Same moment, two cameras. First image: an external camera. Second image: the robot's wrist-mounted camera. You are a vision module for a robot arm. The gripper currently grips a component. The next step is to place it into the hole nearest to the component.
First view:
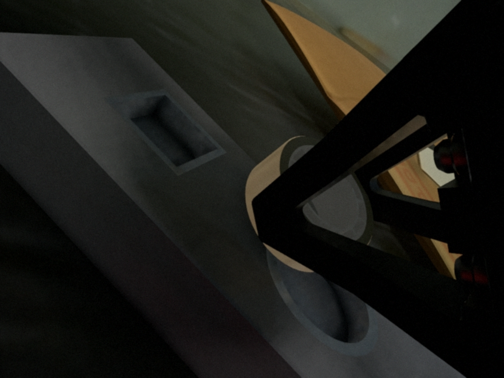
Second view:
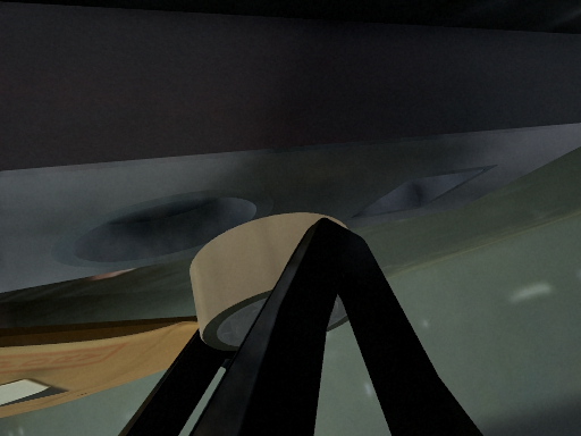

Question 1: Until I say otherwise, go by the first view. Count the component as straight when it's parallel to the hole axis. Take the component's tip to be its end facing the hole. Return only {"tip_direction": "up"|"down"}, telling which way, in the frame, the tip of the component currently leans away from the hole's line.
{"tip_direction": "up"}

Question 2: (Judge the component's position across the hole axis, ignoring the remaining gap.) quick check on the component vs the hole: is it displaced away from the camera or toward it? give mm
toward the camera, 2 mm

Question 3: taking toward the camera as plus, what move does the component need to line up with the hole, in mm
-2 mm

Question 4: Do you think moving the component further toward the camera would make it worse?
Yes

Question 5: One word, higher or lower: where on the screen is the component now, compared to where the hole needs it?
higher

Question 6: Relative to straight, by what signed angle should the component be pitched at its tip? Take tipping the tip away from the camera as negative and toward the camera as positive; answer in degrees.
+12°
